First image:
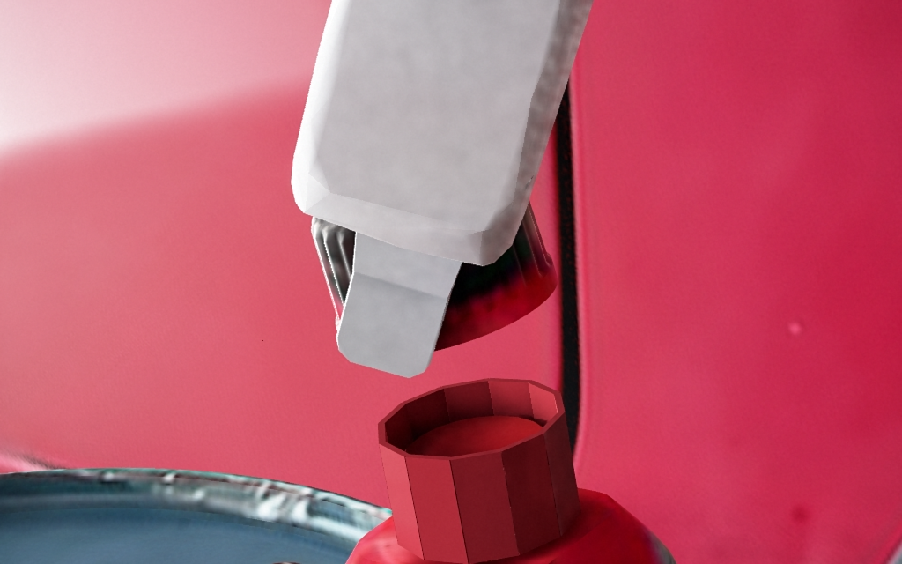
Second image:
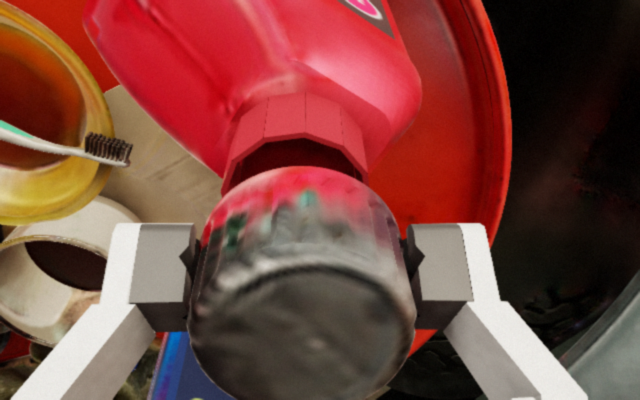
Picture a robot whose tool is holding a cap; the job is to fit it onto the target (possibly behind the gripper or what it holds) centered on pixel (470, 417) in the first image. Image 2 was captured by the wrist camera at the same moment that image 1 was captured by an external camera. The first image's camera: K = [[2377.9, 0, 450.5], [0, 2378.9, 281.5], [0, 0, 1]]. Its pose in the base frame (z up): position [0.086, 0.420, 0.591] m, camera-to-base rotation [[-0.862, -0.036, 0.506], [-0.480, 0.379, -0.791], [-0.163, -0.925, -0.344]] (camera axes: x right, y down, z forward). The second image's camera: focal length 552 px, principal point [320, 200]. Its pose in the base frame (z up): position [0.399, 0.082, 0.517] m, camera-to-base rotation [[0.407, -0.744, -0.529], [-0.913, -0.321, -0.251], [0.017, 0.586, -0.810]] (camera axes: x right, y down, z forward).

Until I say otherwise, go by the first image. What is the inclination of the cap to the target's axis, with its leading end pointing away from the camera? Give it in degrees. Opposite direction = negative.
-2

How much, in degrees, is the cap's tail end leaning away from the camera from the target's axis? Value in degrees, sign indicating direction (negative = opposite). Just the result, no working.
2

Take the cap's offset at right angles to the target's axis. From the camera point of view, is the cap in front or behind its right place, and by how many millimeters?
Behind, 1.6 mm
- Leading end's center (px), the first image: [449, 308]
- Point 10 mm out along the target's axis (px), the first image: [462, 371]
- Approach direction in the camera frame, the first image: [0.16, 0.92, 0.34]
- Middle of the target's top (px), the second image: [296, 198]
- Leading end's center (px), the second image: [301, 257]
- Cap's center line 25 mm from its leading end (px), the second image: [302, 335]
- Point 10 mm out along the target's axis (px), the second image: [296, 222]
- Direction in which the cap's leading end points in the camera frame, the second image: [-0.04, -0.48, 0.88]
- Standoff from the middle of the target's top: 23.1 mm
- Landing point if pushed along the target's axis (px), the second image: [302, 196]
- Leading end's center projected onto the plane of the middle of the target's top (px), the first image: [467, 414]
